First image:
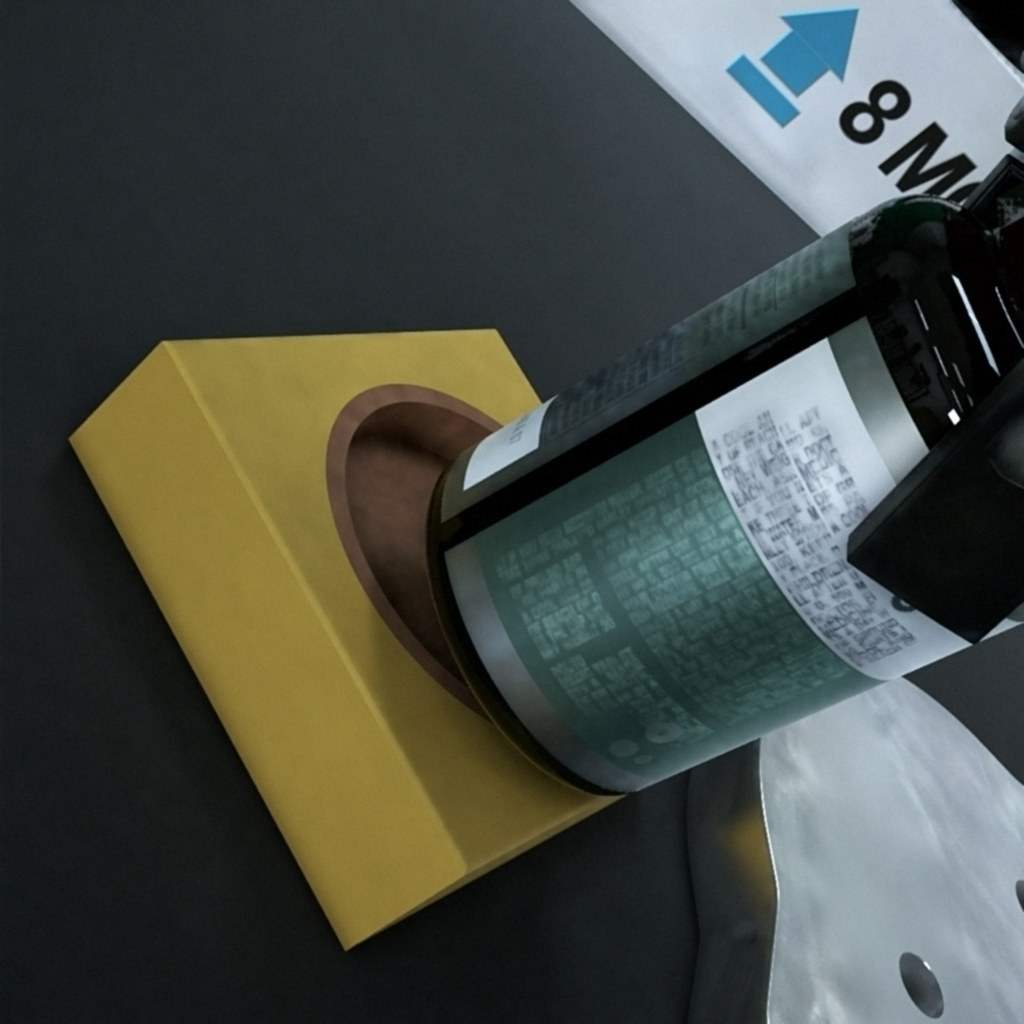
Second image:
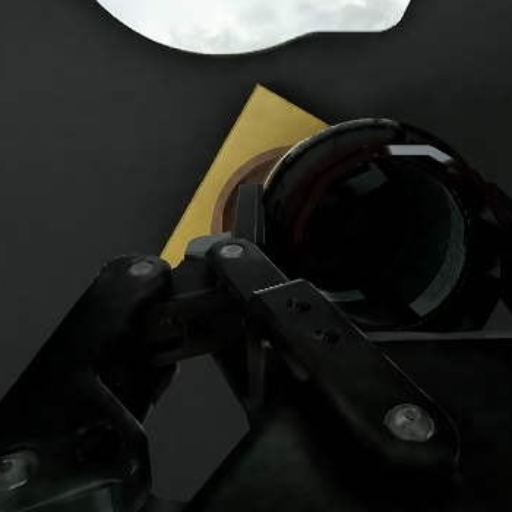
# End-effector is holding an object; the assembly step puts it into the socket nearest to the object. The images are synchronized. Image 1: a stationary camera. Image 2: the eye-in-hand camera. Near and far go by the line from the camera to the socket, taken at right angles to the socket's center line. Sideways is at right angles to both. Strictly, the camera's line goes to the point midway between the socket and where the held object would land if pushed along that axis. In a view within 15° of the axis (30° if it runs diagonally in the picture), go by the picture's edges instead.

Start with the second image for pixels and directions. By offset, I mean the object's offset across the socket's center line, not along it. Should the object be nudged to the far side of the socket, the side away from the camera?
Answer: Yes
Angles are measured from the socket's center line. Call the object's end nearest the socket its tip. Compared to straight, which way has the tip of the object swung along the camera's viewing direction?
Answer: Away from the camera
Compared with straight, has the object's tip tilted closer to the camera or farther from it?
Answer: Farther from the camera.
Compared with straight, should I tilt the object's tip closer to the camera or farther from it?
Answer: Closer to the camera.
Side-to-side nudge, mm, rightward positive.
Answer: -16.8 mm
